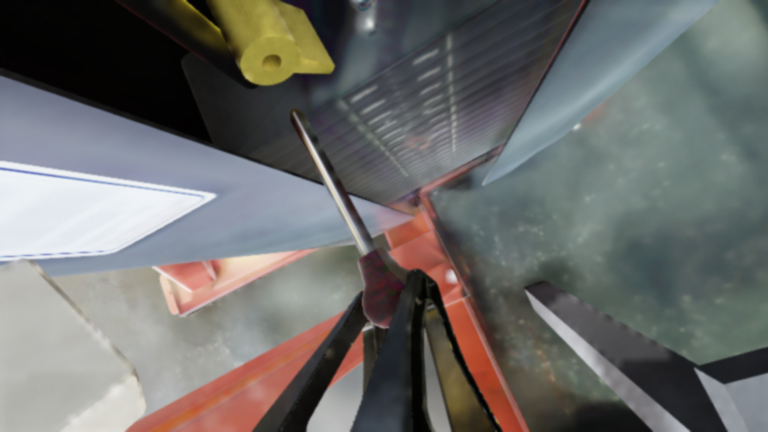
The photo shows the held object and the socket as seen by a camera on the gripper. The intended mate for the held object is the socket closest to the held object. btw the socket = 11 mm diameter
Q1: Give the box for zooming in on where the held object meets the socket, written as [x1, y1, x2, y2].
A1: [230, 20, 370, 160]
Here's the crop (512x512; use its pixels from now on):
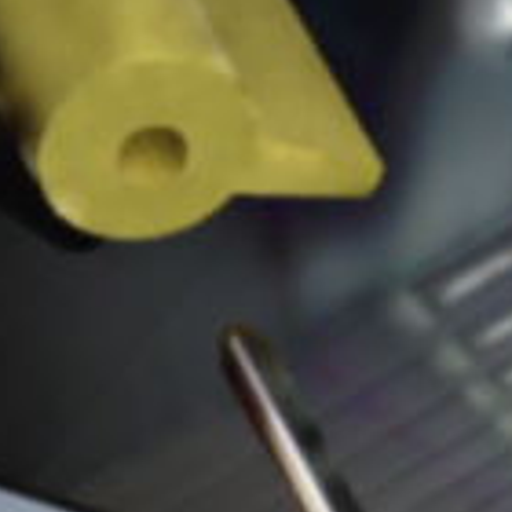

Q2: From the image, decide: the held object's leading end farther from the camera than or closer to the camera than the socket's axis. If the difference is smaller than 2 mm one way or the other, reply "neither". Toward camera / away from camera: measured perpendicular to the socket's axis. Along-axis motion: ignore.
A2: neither

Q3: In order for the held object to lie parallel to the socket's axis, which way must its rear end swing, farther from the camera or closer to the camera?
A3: Farther

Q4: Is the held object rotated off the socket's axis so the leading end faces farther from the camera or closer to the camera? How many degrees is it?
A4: 7° farther
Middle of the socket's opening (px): [152, 156]
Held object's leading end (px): [234, 333]
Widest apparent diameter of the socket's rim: 74 px
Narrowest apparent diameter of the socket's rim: 56 px
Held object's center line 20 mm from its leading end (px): [289, 436]
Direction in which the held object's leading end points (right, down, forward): [-0.48, -0.83, 0.28]
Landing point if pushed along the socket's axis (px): [145, 164]
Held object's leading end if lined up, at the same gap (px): [241, 325]
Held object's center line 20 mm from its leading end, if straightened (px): [293, 445]
